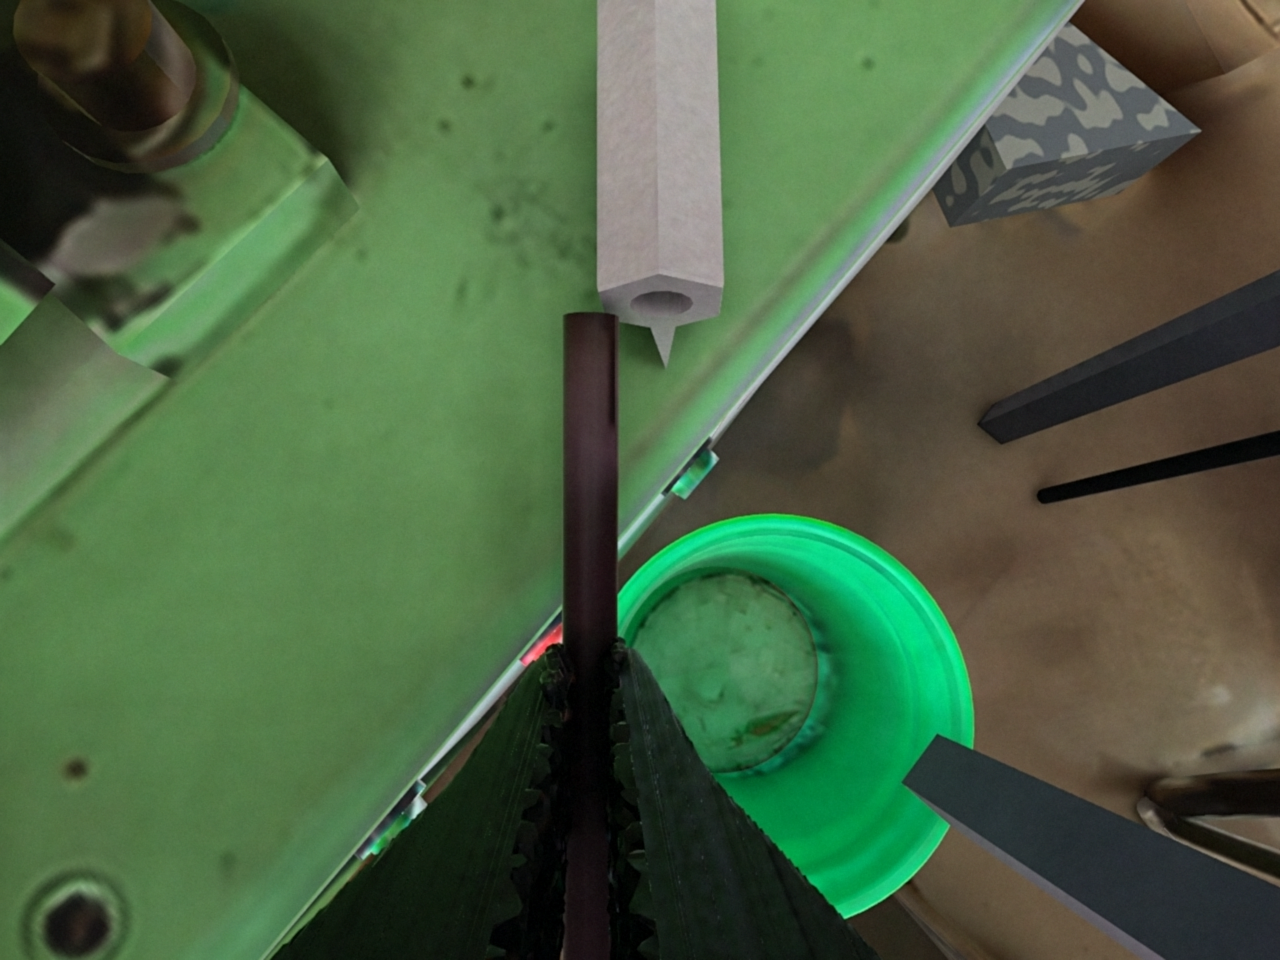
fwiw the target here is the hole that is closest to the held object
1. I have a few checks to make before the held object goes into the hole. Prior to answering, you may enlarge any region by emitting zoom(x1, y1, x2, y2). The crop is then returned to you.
zoom(450, 240, 760, 550)
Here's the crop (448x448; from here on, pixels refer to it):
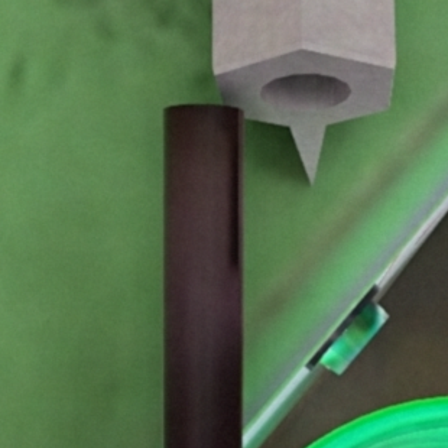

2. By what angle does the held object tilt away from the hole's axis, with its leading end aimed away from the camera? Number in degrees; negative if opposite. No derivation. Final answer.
-12

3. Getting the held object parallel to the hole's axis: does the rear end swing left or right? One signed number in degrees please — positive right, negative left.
1

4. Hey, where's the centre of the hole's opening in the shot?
(305, 93)

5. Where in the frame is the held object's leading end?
(203, 111)

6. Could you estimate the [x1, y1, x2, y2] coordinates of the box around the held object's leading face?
[161, 103, 244, 118]

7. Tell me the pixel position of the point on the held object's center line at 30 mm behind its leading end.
(202, 432)

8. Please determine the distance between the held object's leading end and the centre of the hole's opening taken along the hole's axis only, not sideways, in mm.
1.9 mm

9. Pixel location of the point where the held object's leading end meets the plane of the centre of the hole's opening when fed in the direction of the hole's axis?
(203, 91)
